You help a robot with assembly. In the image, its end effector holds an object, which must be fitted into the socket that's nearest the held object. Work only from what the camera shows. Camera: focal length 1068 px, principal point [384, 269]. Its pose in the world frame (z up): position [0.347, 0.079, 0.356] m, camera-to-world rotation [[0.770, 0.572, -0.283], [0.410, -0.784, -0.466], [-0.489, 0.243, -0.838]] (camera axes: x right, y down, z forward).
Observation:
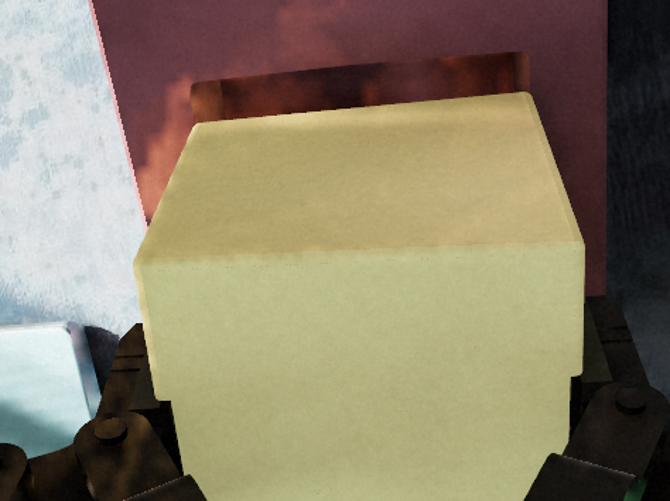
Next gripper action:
Swing the object's tail end 3.5° away from the camera, pivoting on its leading end. Shift the object 6.3 mm toward the camera. Then push it straight in.
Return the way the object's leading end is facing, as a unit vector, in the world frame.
[-0.53, -0.06, -0.85]
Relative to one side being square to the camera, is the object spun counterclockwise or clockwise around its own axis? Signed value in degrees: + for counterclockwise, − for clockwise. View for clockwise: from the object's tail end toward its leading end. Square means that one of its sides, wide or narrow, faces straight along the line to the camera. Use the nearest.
3.7
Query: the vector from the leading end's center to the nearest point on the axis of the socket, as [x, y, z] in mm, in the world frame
[-2.2, 5.7, 1.4]
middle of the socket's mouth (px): [370, 220]
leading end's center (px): [370, 258]
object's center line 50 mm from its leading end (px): [372, 379]
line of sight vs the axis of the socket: 28.1°
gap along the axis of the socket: 6.5 mm
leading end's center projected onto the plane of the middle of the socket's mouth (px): [370, 244]
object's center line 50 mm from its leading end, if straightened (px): [367, 393]
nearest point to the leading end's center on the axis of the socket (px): [370, 234]
